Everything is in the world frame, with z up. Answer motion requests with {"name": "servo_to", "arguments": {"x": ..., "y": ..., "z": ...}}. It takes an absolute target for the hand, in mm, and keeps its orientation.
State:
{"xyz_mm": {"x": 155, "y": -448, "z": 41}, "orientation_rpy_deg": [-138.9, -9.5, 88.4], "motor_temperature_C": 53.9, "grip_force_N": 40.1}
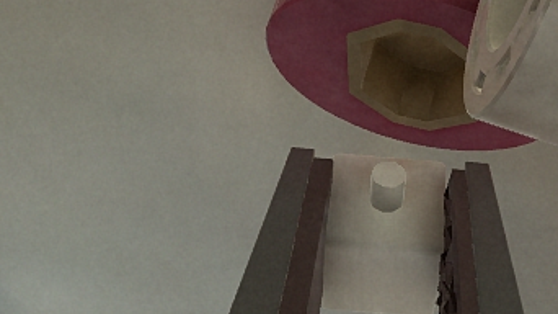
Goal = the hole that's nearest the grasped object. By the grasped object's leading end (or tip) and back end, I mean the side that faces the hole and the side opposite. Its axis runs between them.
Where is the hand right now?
{"x": 155, "y": -448, "z": 41}
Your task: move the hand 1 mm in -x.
{"name": "servo_to", "arguments": {"x": 154, "y": -448, "z": 41}}
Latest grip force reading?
40.1 N
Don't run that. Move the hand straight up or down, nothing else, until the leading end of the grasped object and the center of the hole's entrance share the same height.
{"name": "servo_to", "arguments": {"x": 155, "y": -448, "z": 21}}
